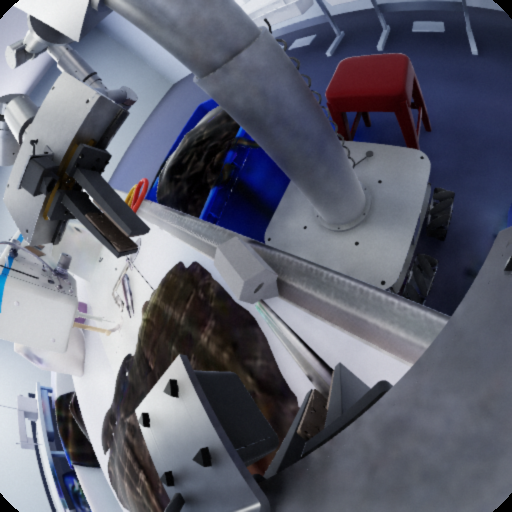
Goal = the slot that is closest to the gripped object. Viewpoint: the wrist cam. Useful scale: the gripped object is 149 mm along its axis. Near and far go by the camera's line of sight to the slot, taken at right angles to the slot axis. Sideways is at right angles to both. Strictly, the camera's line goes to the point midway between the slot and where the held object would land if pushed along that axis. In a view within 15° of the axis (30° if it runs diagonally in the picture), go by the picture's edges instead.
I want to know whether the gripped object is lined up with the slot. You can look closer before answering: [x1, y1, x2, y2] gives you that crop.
[210, 250, 310, 350]
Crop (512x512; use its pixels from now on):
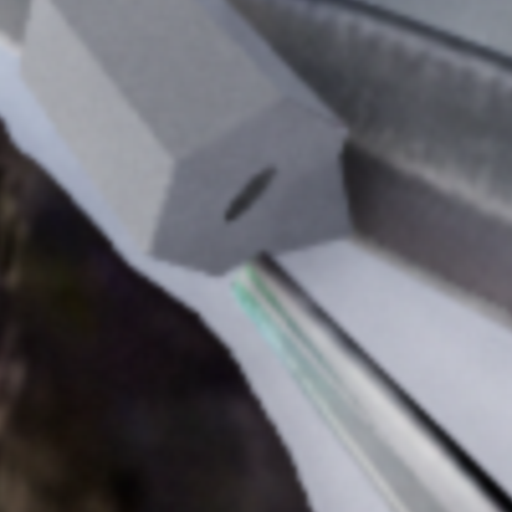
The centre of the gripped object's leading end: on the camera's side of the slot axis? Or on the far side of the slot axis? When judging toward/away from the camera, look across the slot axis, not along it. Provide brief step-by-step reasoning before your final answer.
Leading end at (244, 267), slot at (250, 194)
Gap along the axis ≈ 7.3 mm
Pushed straight in, it lands at (217, 233)
Its miss has a component of 10.6 px away from the camera
Scale that way ≈ 3.91 px/mm
Offset = 10.6 / 3.91 = 2.7 mm
Final answer: Far side
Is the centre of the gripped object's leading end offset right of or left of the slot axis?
Left
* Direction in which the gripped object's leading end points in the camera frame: [-0.52, -0.51, 0.69]
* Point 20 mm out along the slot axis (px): (329, 289)
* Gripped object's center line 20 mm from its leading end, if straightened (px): (324, 368)
